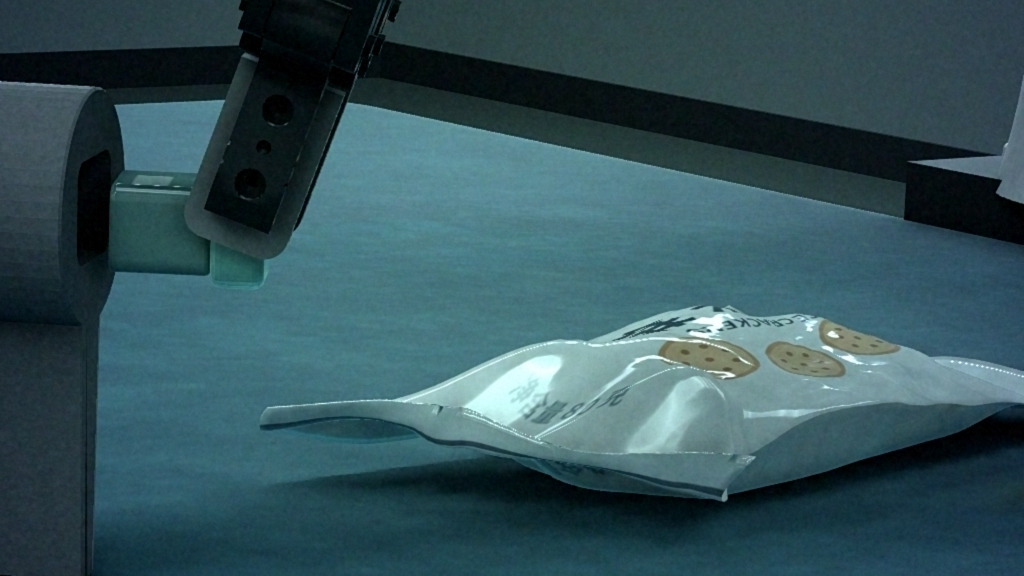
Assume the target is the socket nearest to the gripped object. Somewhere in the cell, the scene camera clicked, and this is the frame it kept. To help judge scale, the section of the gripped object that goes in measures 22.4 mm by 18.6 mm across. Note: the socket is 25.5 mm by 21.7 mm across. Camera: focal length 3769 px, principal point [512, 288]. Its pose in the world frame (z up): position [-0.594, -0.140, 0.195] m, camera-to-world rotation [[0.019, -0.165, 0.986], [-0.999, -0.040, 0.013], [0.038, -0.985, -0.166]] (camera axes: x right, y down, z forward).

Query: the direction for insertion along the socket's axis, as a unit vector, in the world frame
[0.14, 0.99, 0.00]
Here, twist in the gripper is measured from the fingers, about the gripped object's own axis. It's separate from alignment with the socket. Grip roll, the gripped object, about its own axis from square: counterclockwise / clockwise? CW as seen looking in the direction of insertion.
counterclockwise
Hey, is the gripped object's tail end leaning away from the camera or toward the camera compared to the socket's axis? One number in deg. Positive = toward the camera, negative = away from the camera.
-8
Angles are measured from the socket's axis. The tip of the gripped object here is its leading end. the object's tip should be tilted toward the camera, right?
no
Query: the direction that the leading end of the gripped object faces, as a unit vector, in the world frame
[-0.01, 1.00, 0.01]
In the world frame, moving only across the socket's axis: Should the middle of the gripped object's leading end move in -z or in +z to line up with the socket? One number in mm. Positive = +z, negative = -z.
2.5
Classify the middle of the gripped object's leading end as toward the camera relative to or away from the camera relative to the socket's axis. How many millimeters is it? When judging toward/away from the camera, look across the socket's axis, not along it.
away, 0.8 mm
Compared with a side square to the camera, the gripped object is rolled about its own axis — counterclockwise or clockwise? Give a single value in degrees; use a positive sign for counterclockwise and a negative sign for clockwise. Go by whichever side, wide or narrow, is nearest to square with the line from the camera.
11
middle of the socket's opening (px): [94, 207]
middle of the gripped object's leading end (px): [114, 220]
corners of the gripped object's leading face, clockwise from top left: [122, 167], [120, 254], [107, 274], [109, 185]
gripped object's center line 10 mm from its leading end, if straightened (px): [161, 223]
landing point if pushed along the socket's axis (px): [94, 218]
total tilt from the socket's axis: 8°
